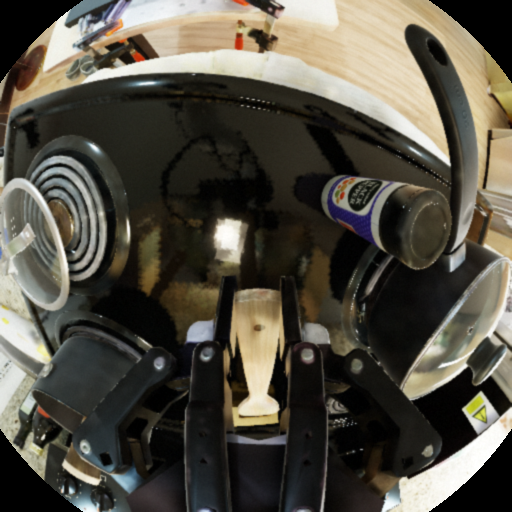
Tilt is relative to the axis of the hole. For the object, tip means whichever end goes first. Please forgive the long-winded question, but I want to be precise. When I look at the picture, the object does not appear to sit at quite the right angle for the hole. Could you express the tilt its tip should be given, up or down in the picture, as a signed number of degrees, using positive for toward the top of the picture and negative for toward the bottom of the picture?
+15°
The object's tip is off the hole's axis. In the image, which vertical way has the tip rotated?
Down
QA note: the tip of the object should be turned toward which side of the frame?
Left
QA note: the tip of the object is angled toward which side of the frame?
Right
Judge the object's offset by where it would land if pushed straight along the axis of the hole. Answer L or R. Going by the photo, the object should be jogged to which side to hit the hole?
L
